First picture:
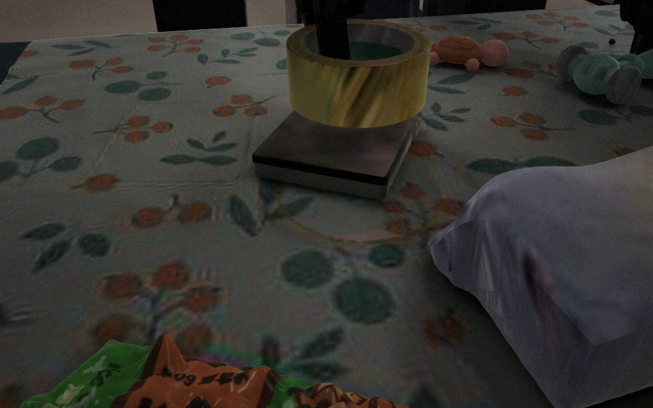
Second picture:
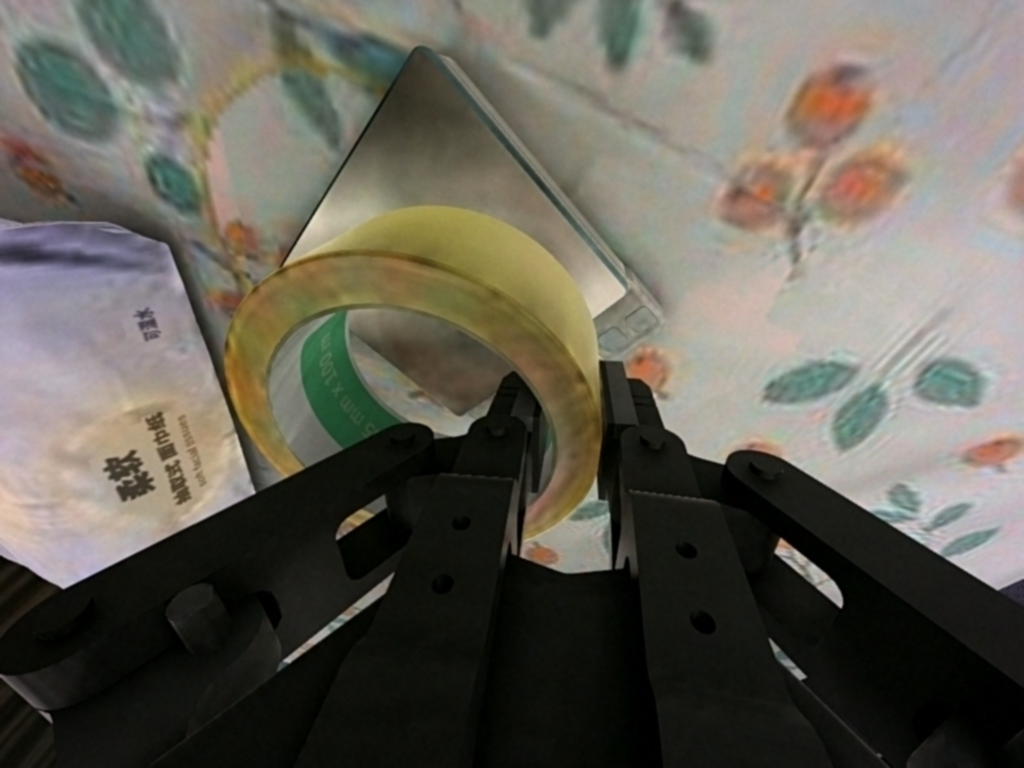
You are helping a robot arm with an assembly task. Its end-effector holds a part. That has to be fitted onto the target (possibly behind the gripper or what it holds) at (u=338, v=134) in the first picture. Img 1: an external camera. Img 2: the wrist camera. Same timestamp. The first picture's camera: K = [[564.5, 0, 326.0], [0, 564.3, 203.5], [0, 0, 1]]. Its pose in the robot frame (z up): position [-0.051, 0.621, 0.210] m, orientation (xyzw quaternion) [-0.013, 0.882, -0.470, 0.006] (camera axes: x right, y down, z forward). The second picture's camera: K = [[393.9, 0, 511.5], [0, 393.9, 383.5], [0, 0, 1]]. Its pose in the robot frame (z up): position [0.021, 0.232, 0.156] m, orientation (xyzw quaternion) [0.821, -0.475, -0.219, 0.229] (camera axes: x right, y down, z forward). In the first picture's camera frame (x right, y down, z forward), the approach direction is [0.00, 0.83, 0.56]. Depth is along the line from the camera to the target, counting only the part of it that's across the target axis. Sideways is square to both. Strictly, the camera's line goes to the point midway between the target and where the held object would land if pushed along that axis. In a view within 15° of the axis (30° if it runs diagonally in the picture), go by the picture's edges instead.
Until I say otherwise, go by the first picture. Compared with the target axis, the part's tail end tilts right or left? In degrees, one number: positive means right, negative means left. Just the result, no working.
0

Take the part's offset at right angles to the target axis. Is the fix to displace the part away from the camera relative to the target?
No

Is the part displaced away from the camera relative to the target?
Yes

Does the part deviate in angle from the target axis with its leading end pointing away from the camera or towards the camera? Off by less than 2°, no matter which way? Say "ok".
ok

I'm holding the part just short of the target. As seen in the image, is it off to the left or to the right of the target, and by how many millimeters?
To the right, 12.6 mm

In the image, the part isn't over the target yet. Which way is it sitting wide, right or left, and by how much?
Right, 12.6 mm

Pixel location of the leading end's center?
(356, 97)

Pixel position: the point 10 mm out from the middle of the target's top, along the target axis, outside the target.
(338, 122)

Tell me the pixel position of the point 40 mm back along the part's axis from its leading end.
(358, 44)

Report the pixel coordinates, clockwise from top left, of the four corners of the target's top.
(301, 100), (417, 117), (386, 179), (249, 154)

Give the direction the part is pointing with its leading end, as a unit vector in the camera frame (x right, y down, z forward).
[0.01, 0.82, 0.57]

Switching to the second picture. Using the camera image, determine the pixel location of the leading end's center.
(452, 358)

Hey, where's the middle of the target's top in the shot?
(444, 281)

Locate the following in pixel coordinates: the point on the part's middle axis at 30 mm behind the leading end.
(424, 411)

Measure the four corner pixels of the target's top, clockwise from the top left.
(417, 35), (634, 292), (459, 421), (274, 272)

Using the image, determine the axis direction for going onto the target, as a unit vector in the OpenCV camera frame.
[0.14, -0.58, 0.80]

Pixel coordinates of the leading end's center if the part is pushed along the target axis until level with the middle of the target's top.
(468, 327)

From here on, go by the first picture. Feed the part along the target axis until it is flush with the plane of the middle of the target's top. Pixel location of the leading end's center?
(355, 125)
